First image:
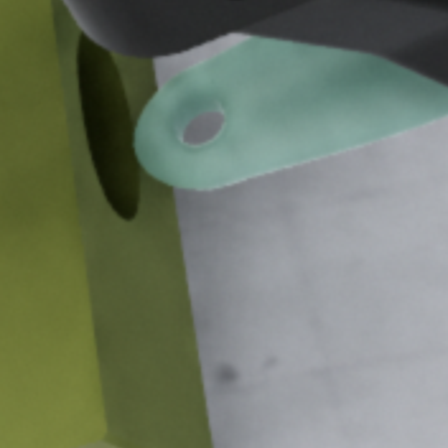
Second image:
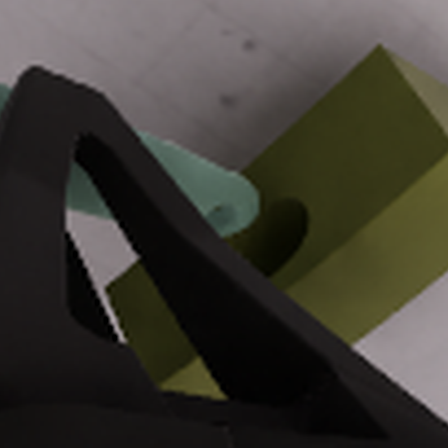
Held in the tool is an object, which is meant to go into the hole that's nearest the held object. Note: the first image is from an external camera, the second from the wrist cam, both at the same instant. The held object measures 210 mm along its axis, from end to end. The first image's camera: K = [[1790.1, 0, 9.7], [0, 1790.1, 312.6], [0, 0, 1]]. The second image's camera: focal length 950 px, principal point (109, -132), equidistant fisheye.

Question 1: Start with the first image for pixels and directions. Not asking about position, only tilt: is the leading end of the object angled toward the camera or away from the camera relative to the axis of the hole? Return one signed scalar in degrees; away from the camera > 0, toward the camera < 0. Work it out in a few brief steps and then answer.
If it were straight, the object would be seen about 69° from end-on
It's seen about 80° from end-on
Its tail end leans 80 - 69 = 11° away from the camera, so its leading end points toward the camera
Answer: -11
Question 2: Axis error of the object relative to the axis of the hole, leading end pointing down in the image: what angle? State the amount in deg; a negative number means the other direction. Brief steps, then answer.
Leading end at (136, 154)
20 mm back along its center line: (306, 86)
If it were straight, that would be at (301, 93)
The difference has a component of 5.0 px up in the image
At about 9.33 px/mm, that's 5.0 / 9.33 = 0.5 mm
Its tail end leans asin(0.5 / 20) = 1° that way, so its leading end points down in the image
Answer: +1
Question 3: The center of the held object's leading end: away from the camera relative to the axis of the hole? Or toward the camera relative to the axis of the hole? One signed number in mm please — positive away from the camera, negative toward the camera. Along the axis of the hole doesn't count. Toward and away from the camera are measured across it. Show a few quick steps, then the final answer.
The first image: leading end at (136, 154), hole at (108, 123)
The second image: leading end at (251, 216), hole at (258, 247)
Let g be the gap along the axis, d the offset away from the first image's camera, and s the offset downward in the first image
s ≈ 4.3 mm
In the first image it looks 1.7 mm out along the axis: 0.93 g + 0.37 d = 1.7
In the second image it looks 2.8 mm out along the axis: 0.59 g + 0.79 d - 0.15 s = 2.8
Solving: g = 0.1 mm, d = 4.3 mm
Answer: +4.3
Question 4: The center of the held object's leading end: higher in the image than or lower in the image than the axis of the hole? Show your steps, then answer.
Leading end at (136, 154), hole at (108, 123)
Gap along the axis ≈ 0.1 mm
Pushed straight in, it lands at (135, 155)
Its miss has a component of 39.3 px down in the image
Scale that way ≈ 9.1 px/mm
Offset = 39.3 / 9.1 = 4.3 mm
Answer: lower
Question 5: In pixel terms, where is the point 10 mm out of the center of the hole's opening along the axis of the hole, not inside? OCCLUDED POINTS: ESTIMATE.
(190, 92)
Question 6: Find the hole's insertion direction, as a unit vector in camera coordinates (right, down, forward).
[-0.85, 0.29, 0.45]
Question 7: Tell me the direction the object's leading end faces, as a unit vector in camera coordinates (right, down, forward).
[-0.90, 0.35, 0.26]
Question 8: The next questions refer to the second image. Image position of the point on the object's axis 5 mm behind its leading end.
(231, 210)
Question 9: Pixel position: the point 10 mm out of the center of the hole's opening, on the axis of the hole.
(225, 238)
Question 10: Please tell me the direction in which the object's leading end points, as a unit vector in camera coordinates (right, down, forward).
[0.80, 0.42, 0.42]
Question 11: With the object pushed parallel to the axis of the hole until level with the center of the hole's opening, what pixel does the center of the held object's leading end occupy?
(251, 216)
